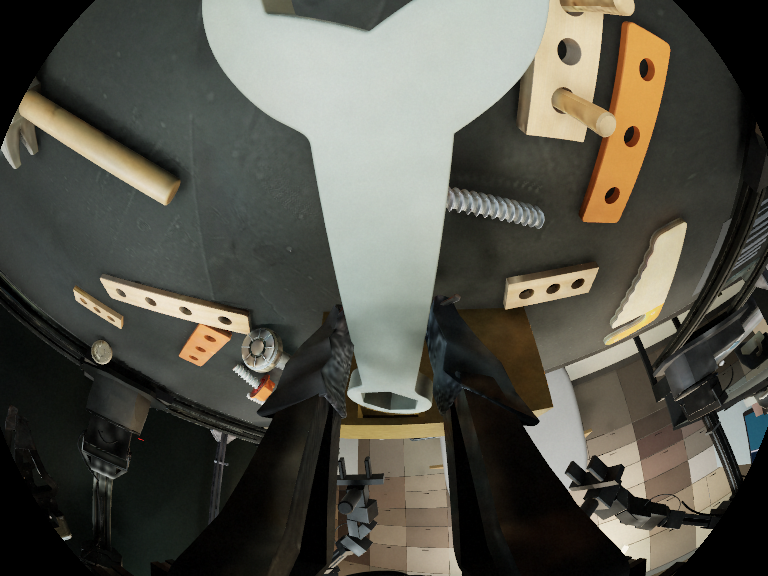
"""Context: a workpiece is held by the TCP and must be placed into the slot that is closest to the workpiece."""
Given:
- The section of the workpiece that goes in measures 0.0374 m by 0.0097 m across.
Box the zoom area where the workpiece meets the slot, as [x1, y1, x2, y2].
[190, 110, 530, 450]
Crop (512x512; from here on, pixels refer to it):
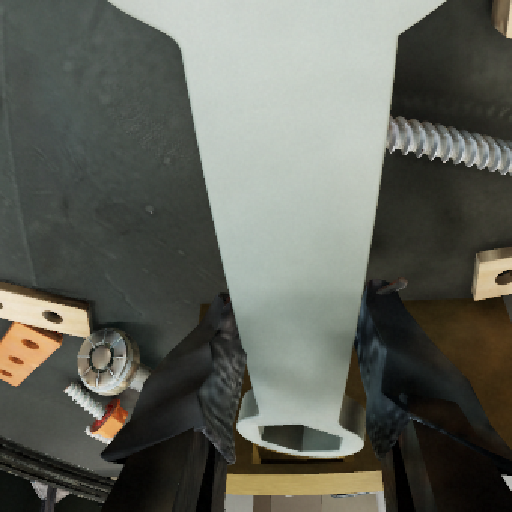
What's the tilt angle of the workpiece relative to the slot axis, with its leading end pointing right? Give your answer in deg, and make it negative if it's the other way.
1
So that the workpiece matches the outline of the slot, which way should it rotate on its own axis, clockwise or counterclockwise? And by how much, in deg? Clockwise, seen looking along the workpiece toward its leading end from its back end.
10° counterclockwise
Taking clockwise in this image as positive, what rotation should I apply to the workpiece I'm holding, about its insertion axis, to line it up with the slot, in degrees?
-10°
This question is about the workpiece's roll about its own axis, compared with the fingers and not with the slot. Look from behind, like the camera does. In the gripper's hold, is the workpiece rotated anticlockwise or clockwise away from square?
It's rotated clockwise by 8 degrees.
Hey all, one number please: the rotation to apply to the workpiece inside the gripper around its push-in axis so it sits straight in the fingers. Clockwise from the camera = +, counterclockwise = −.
-8°
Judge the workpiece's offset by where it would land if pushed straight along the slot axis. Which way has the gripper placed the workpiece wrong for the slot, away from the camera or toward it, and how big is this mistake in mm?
Toward the camera, 2 mm.
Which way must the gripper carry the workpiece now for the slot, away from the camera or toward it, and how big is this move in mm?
Away from the camera, 2 mm.
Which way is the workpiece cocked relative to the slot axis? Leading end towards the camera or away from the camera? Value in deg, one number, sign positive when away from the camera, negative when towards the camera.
0
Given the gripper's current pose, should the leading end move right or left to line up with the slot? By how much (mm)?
0 mm
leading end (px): [302, 442]
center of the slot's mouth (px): [303, 450]
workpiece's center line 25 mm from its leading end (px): [301, 417]
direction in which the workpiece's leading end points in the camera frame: [0.03, 0.65, 0.76]
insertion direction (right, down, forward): [0.01, 0.64, 0.76]
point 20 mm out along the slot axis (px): [304, 435]
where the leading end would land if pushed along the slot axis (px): [302, 456]
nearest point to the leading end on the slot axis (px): [304, 435]
